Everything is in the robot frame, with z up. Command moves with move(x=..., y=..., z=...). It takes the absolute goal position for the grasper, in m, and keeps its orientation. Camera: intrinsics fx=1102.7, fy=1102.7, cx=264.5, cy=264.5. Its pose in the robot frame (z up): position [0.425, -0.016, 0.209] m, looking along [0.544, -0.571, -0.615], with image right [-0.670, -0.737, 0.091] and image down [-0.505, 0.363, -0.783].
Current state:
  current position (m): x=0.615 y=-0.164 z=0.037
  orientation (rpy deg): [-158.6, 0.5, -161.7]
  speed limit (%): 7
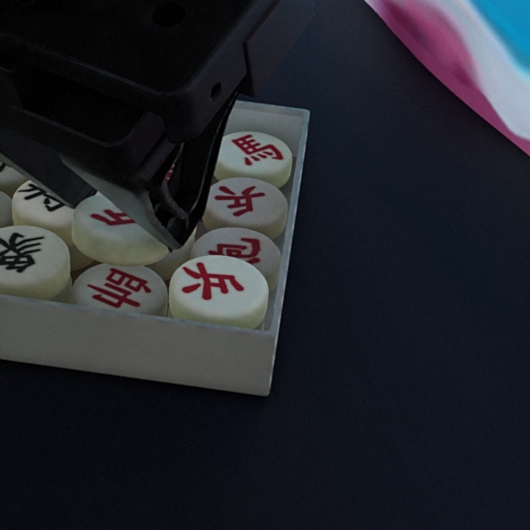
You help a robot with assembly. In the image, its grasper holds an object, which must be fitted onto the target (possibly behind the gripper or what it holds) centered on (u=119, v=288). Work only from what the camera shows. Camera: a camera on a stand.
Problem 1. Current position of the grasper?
x=0.615 y=-0.164 z=0.037

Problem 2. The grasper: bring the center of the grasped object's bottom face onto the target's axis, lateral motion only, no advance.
move(x=0.615, y=-0.164, z=0.037)
